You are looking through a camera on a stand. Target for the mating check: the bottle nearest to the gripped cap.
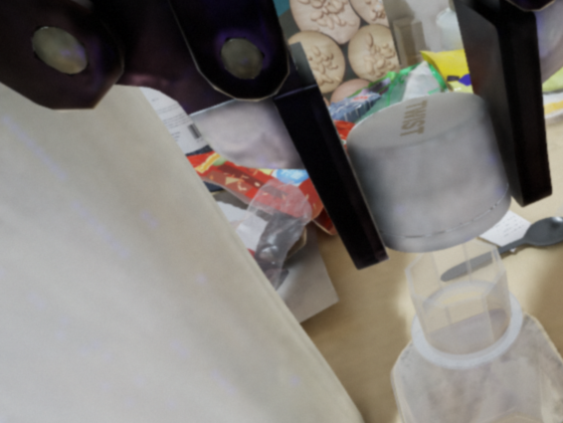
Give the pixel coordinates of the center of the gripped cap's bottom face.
[443, 211]
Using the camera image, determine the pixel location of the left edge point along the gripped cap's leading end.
[375, 231]
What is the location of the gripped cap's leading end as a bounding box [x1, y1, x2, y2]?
[376, 177, 511, 252]
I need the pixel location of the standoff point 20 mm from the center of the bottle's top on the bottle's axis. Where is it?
[438, 205]
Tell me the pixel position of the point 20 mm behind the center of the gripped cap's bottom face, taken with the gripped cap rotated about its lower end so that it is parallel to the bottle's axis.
[423, 129]
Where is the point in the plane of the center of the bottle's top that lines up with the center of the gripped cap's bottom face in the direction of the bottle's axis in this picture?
[456, 268]
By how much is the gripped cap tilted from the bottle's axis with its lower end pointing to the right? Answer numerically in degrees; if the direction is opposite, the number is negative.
4
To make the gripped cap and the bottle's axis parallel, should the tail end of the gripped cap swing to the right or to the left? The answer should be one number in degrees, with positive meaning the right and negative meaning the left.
4
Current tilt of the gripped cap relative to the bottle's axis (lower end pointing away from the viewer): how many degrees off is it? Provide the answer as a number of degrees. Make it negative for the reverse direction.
-8
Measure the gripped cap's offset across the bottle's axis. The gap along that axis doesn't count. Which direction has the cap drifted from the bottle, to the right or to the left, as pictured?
It has drifted to the right.
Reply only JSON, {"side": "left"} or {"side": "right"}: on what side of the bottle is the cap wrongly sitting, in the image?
{"side": "right"}
